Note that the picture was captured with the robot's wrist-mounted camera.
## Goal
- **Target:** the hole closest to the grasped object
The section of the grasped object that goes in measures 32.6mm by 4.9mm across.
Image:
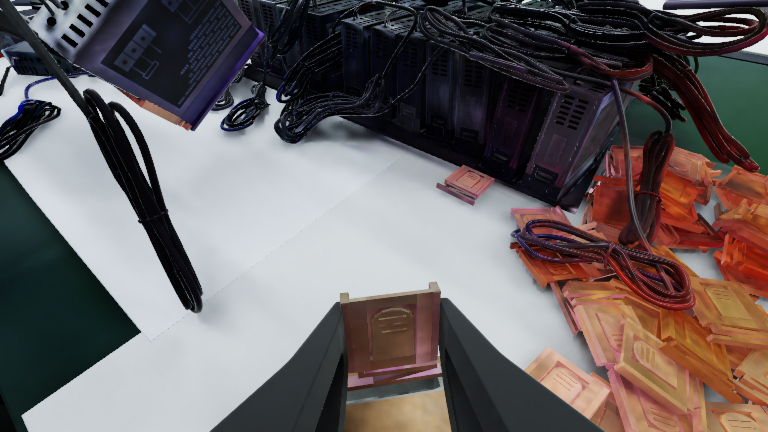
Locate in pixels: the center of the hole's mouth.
(384, 385)
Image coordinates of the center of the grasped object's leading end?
(393, 379)
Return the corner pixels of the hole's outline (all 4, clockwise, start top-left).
(329, 382), (433, 366), (441, 388), (330, 406)
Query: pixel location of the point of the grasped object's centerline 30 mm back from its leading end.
(390, 308)
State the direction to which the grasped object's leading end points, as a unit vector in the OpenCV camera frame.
[0.03, 0.90, 0.44]
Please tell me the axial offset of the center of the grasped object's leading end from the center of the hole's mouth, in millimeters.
3.2 mm
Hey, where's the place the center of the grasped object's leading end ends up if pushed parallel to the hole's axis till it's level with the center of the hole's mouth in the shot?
(393, 385)
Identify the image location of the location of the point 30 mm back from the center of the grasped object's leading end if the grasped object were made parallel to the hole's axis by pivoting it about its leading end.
(390, 308)
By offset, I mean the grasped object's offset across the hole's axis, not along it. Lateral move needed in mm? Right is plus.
-2.9 mm
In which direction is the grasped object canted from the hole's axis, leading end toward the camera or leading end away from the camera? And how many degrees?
0 deg
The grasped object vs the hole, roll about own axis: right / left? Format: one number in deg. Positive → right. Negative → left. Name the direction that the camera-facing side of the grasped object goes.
0
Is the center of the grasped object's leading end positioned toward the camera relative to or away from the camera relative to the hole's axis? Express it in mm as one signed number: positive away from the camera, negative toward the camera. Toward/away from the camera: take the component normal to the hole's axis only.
-0.3
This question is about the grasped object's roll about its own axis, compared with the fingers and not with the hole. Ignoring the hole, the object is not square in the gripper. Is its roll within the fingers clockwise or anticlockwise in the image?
Anticlockwise
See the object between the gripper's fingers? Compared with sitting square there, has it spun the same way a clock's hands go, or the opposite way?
It has spun the opposite way to a clock's hands, by 8°.
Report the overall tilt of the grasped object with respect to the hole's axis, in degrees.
0 deg
